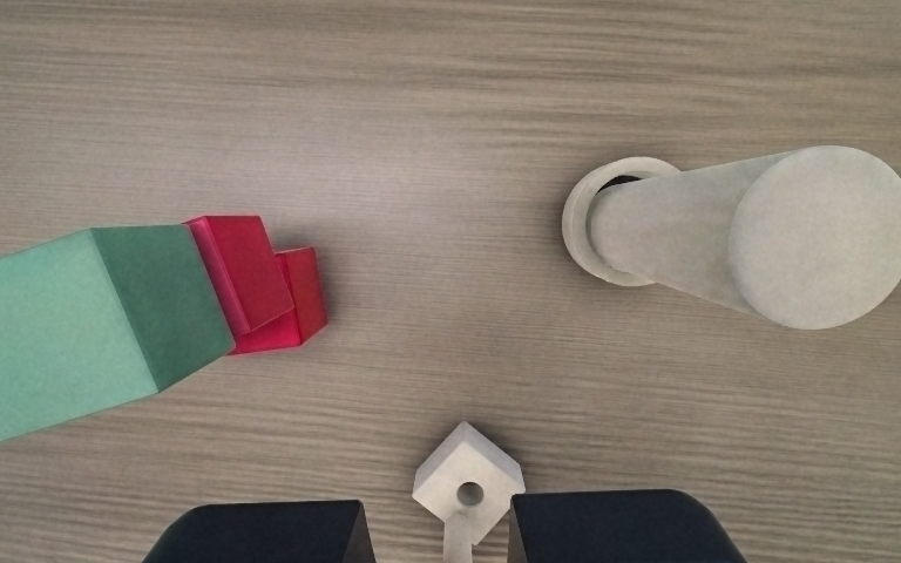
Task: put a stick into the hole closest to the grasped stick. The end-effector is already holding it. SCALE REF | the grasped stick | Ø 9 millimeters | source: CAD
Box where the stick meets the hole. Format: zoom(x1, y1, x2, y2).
zoom(420, 433, 550, 563)
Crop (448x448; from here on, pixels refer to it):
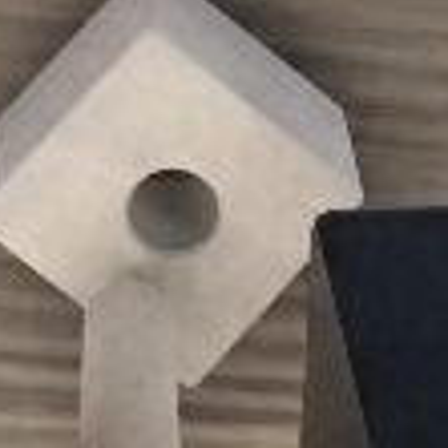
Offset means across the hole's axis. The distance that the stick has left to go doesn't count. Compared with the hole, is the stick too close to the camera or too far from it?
Too far
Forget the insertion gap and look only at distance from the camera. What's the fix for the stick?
Move it toward the camera.
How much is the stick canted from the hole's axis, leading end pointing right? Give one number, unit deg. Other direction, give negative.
-0.9
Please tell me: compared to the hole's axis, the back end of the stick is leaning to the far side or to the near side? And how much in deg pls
near side, 2.4°
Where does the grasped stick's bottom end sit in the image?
(128, 319)
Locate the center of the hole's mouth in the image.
(173, 215)
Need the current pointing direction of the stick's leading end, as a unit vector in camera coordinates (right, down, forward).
[0.01, -0.10, 0.99]
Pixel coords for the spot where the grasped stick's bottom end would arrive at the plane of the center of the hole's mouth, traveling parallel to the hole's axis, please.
(128, 297)
